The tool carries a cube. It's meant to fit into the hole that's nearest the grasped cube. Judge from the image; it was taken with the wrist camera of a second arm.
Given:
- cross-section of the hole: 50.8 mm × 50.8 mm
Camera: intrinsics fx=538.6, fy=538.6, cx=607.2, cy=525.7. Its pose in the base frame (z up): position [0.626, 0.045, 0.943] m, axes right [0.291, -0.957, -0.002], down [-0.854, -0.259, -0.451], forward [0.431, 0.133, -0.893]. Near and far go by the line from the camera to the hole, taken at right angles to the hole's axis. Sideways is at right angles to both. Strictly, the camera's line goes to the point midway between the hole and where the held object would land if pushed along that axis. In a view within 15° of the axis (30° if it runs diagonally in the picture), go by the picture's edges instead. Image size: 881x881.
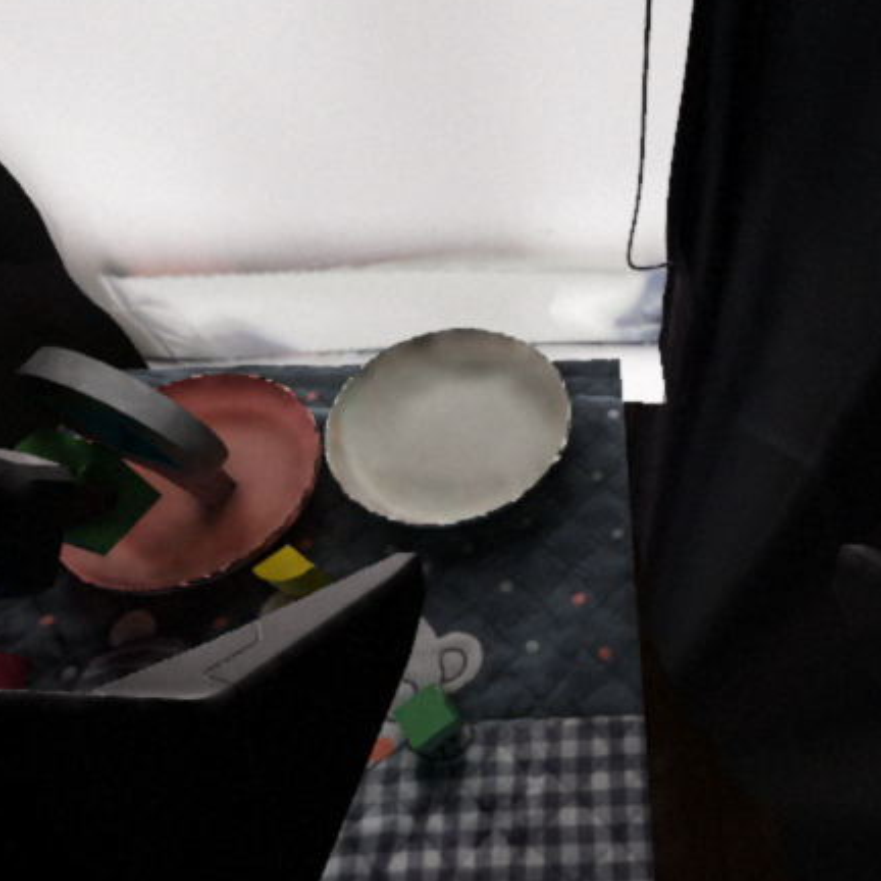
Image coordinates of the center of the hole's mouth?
[119, 436]
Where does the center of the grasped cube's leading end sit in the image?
[105, 462]
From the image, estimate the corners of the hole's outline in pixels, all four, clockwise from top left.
[50, 401], [120, 421], [180, 467], [118, 449]
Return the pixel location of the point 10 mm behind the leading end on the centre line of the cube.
[92, 474]
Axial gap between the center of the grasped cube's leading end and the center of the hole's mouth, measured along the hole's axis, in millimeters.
17.9 mm
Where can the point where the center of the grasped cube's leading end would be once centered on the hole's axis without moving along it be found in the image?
[99, 458]
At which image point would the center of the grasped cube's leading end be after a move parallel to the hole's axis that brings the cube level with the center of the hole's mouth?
[124, 440]
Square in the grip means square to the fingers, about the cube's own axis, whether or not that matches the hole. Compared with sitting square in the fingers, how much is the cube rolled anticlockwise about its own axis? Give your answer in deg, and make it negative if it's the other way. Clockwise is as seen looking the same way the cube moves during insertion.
-1
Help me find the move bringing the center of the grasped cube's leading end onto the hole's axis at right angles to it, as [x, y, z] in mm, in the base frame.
[0.0, -0.1, 4.3]
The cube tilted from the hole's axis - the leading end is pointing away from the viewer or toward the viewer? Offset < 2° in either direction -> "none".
away
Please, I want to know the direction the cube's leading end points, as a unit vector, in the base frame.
[0.99, -0.01, -0.11]
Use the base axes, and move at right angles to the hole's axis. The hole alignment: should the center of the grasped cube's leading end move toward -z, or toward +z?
+z
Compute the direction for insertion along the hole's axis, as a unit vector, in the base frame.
[1.00, 0.00, 0.00]
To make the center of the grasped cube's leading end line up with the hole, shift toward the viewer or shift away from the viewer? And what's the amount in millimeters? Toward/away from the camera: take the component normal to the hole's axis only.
Unclear from this view: somewhere between 22.0 mm toward and 1.0 mm away. A closer look or another angle would help.
